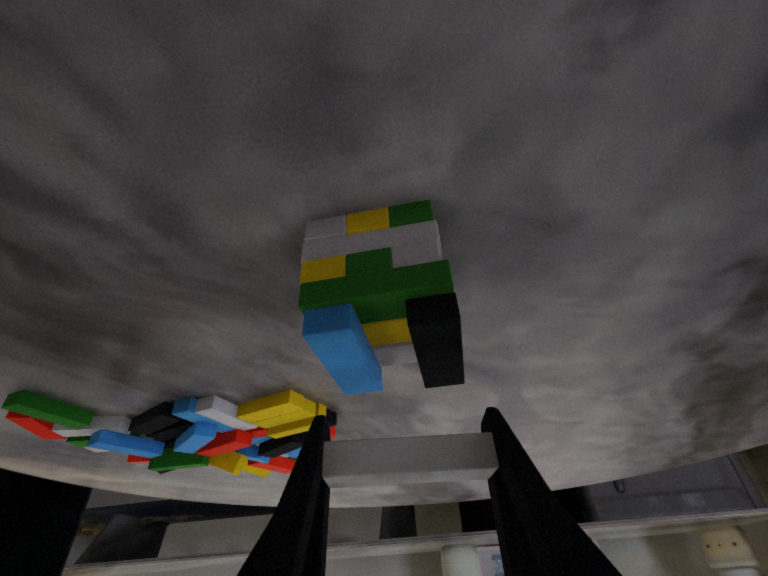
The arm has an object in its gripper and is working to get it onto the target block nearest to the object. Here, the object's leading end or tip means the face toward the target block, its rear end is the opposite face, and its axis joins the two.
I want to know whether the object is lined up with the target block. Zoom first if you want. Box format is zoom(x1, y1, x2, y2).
zoom(230, 300, 500, 570)
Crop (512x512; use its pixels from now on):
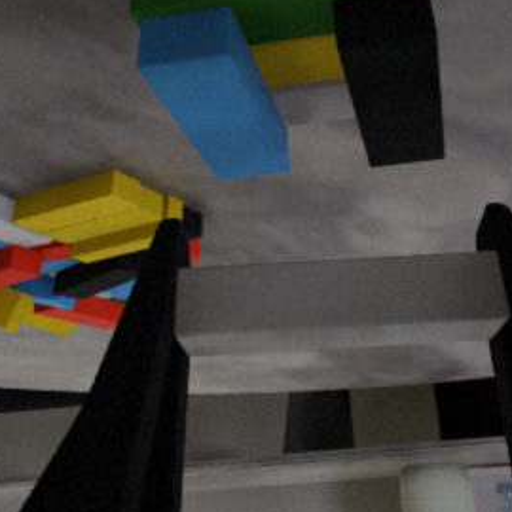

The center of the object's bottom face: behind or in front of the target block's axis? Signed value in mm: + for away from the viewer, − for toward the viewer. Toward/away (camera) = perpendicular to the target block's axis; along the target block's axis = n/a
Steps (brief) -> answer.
Leading end at (336, 272), target block at (303, 63)
Gap along the axis ≈ 38.2 mm
Pushed straight on, it lands at (320, 73)
Its miss has a component of 11.3 px away from the viewer
Scale that way ≈ 2.56 px/mm
Offset = 11.3 / 2.56 = 4.4 mm
Answer: 4.4

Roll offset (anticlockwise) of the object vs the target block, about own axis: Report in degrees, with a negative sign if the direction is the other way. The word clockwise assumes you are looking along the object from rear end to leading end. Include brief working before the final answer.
Across its leading end, its midline runs from (183, 281) to (487, 264)
Matched to the target block, that would run from (188, 287) to (490, 257)
So it's rolled about 9° clockwise
Answer: -9
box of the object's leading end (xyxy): [176, 249, 497, 293]
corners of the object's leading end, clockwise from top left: (176, 267), (497, 249), (479, 277), (190, 293)
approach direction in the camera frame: [-0.05, -0.80, 0.60]
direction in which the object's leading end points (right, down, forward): [-0.05, -0.80, 0.60]
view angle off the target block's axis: 60°
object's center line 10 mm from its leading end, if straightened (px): (341, 337)
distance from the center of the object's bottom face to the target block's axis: 5.4 mm
